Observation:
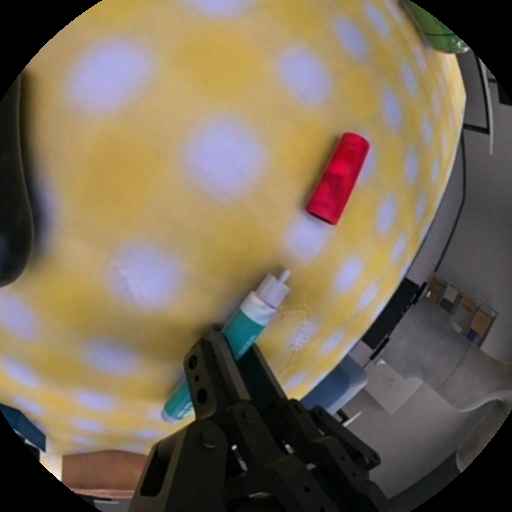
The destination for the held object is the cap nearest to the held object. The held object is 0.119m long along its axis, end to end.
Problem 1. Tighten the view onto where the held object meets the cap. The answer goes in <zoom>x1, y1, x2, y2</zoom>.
<zoom>190, 190, 370, 370</zoom>
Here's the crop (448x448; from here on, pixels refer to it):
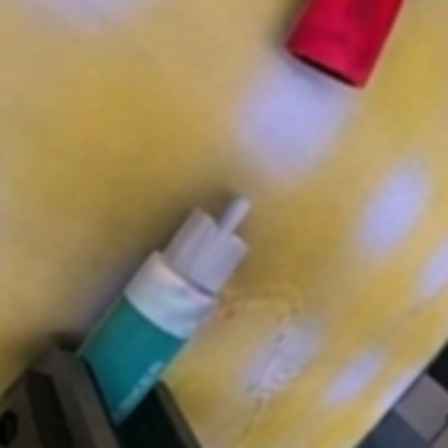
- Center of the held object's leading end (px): (246, 196)
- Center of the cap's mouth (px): (323, 68)
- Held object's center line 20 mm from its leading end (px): (182, 283)
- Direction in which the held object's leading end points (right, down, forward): [0.59, -0.81, -0.01]

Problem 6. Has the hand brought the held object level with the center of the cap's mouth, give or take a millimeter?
No
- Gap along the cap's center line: 27 mm
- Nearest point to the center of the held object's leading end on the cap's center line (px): (255, 200)
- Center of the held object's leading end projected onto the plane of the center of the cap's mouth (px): (314, 64)

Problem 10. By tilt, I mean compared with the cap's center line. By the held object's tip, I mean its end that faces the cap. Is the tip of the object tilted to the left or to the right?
The tip is tilted to the right.

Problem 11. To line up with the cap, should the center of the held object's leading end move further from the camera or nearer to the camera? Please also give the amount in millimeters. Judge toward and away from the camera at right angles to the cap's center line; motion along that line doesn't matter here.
Unclear from this view: somewhere between 10 mm nearer and 9 mm further. A closer look or another angle would help.

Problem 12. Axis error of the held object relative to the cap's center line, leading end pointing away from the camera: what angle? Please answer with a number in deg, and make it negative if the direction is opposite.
13

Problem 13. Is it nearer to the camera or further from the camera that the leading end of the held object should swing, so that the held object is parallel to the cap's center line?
Nearer
